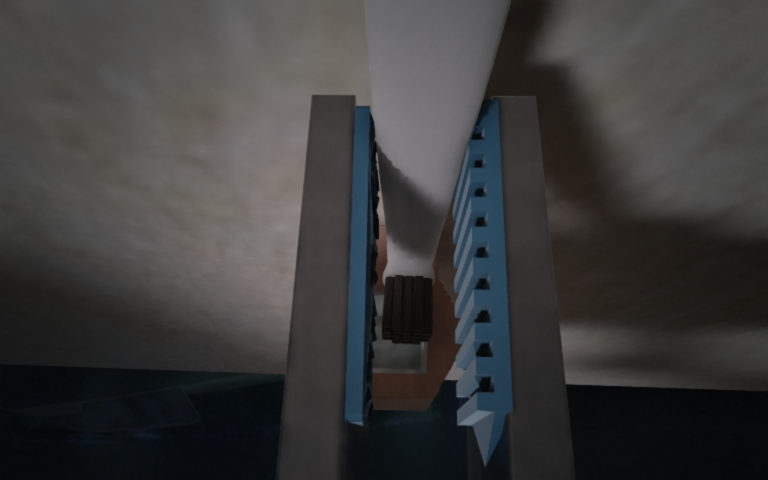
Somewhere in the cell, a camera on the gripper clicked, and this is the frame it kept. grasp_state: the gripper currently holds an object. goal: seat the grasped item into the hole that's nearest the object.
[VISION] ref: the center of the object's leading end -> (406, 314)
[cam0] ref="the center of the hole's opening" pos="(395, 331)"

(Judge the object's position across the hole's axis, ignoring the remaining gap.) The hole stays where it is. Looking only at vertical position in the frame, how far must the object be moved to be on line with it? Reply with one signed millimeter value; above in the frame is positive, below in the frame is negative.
-2.3 mm
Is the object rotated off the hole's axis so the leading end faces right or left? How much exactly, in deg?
0°
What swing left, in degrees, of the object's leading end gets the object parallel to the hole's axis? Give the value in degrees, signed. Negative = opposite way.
0
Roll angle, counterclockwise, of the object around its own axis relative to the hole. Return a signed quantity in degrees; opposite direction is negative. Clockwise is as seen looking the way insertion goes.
-1
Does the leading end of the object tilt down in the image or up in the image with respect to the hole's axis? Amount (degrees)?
0°
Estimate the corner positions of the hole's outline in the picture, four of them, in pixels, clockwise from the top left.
(366, 294), (425, 295), (425, 369), (363, 368)
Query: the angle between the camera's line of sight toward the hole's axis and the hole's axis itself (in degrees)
10
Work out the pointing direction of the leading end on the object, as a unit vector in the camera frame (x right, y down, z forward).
[0.01, 0.32, 0.95]
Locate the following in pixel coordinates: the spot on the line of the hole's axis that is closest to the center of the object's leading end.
(395, 322)
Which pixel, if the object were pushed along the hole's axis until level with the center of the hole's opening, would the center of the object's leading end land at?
(406, 322)
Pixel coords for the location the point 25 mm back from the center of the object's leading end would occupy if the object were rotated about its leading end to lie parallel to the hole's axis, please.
(408, 291)
